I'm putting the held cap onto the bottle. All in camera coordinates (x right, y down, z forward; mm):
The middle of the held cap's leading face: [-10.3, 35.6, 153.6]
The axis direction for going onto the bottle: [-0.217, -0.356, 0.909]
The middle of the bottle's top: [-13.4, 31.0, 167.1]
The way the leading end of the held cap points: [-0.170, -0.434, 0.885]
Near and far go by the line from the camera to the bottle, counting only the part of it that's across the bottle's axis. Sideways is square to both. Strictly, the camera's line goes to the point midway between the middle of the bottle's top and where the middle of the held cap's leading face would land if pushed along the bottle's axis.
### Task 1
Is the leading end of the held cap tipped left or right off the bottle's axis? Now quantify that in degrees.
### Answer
4 degrees right

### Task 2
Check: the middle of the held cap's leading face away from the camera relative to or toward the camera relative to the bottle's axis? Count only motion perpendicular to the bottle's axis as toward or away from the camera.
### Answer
Toward

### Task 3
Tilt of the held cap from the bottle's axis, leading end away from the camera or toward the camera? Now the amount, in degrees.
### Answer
4 degrees toward
